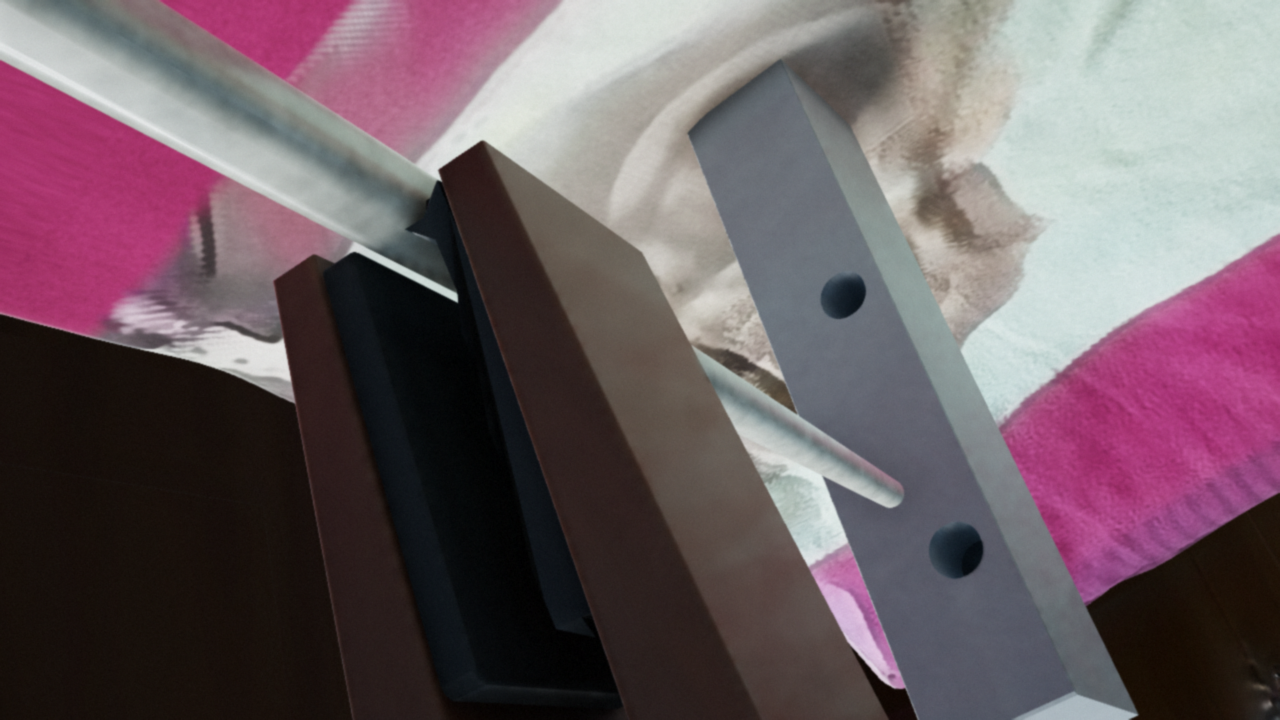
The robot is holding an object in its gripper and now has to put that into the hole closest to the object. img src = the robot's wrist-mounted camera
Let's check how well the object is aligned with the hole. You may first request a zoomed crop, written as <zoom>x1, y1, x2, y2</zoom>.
<zoom>730, 370, 1080, 720</zoom>
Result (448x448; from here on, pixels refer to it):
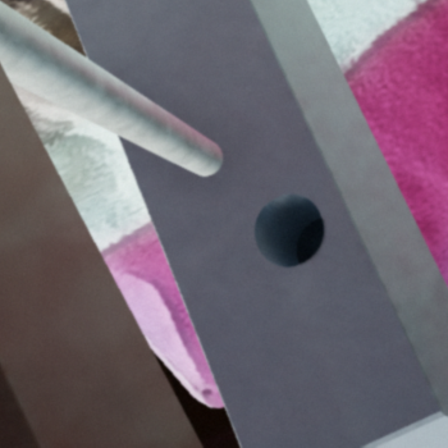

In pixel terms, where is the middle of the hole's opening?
[288, 230]

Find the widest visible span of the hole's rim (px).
74

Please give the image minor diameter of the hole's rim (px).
69

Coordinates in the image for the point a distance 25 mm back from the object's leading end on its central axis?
[146, 124]

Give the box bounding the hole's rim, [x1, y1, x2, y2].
[254, 194, 324, 267]

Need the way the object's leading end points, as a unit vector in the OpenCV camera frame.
[0.45, 0.25, 0.85]

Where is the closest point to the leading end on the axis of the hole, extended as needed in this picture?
[190, 183]

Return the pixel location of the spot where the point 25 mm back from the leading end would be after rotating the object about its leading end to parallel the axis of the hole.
[115, 112]

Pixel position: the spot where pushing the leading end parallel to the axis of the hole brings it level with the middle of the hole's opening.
[304, 209]

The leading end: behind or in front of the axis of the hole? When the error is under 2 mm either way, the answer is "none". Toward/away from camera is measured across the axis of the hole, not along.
none

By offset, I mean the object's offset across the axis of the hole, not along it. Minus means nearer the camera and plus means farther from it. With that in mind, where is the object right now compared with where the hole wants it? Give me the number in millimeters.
-0.7 mm

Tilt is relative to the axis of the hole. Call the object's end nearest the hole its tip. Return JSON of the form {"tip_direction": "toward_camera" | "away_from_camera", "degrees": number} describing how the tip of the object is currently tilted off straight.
{"tip_direction": "away_from_camera", "degrees": 10.0}

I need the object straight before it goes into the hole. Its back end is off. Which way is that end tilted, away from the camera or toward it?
Toward the camera.
